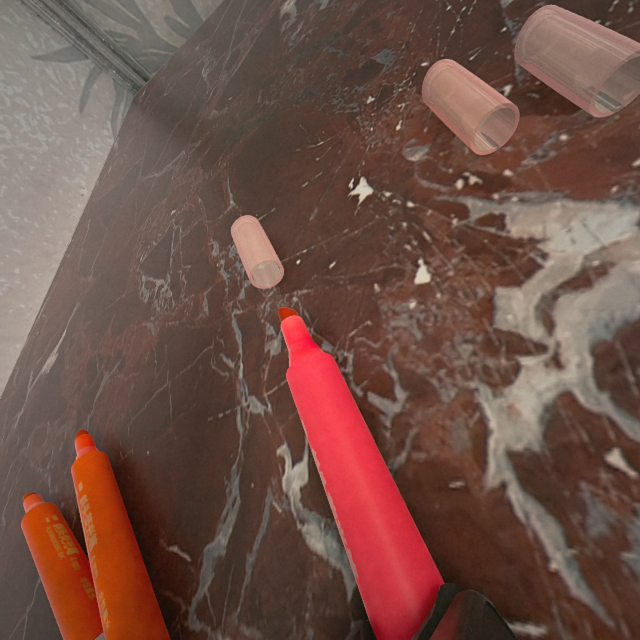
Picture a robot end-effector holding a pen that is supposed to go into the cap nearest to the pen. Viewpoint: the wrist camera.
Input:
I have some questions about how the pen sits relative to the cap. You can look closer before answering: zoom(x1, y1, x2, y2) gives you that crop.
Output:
zoom(200, 190, 370, 360)
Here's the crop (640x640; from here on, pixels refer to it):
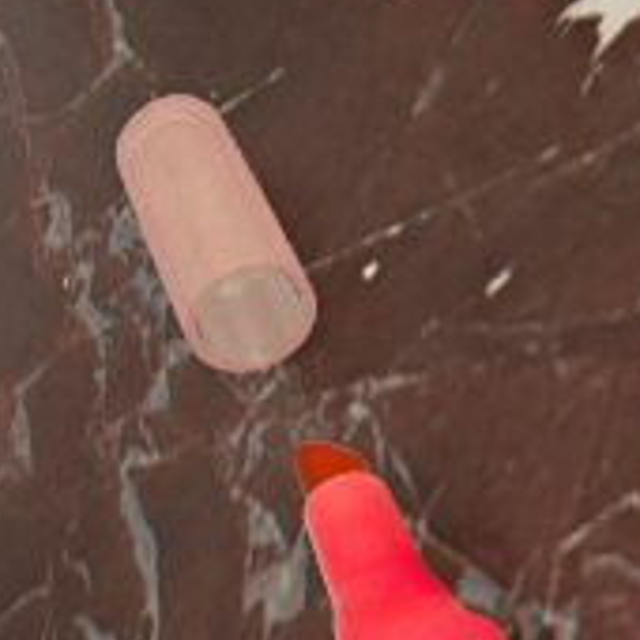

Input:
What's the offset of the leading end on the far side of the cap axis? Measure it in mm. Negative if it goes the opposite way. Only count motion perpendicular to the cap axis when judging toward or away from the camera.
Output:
-4.7
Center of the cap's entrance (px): [252, 319]
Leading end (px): [323, 451]
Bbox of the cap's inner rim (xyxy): [199, 275, 303, 361]
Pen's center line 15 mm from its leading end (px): [372, 570]
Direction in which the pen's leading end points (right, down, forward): [-0.34, -0.67, 0.66]
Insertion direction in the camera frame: [-0.37, -0.68, 0.63]

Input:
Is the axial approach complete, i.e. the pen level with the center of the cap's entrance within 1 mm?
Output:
No
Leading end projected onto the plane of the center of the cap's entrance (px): [245, 283]
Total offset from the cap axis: 4.8 mm
